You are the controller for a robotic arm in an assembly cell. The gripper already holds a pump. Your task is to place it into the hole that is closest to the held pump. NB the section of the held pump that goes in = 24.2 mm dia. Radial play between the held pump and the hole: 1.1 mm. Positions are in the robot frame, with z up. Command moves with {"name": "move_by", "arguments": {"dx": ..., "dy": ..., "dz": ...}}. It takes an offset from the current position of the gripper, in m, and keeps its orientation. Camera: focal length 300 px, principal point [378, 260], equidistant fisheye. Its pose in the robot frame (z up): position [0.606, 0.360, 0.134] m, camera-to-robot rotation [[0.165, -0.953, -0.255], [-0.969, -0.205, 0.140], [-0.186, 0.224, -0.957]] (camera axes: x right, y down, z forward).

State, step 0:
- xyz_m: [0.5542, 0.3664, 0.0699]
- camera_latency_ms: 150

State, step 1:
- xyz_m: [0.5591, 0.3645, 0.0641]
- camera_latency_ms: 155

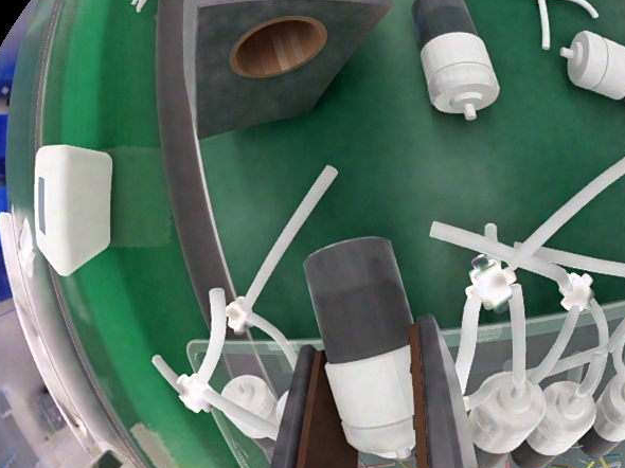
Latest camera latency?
155 ms
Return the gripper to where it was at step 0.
{"name": "move_by", "arguments": {"dx": -0.0049, "dy": 0.0019, "dz": 0.0058}}
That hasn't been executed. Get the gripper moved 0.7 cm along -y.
{"name": "move_by", "arguments": {"dx": 0.0000, "dy": -0.0070, "dz": 0.0000}}
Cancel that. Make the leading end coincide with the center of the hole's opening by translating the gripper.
{"name": "move_by", "arguments": {"dx": 0.0552, "dy": 0.0300, "dz": 0.0018}}
